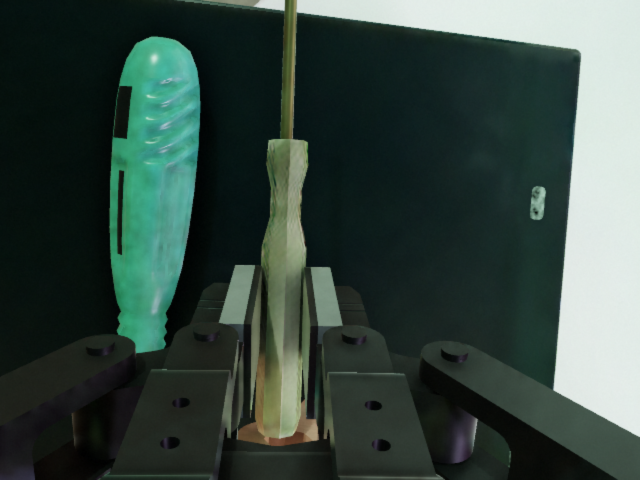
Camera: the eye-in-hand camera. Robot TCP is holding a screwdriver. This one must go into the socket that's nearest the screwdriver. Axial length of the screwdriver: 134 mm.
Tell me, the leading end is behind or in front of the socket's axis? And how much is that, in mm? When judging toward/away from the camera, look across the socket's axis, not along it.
0 mm

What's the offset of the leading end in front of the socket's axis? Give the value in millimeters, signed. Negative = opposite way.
0

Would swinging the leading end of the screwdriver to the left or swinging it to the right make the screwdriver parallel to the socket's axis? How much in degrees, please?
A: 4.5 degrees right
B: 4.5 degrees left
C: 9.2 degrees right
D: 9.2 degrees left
B

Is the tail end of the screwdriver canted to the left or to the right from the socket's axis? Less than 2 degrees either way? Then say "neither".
left

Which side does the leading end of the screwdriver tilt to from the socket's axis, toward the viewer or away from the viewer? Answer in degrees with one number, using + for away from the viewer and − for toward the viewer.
-1.4

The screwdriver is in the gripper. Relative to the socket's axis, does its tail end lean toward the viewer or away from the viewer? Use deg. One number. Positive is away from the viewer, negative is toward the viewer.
1.4

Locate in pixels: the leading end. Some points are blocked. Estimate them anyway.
(277, 430)

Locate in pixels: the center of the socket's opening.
(288, 440)

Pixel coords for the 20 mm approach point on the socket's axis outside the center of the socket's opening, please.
(296, 365)

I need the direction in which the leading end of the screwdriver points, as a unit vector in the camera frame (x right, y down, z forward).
[-0.03, 1.00, 0.06]

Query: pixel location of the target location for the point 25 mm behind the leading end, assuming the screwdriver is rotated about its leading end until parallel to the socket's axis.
(287, 337)
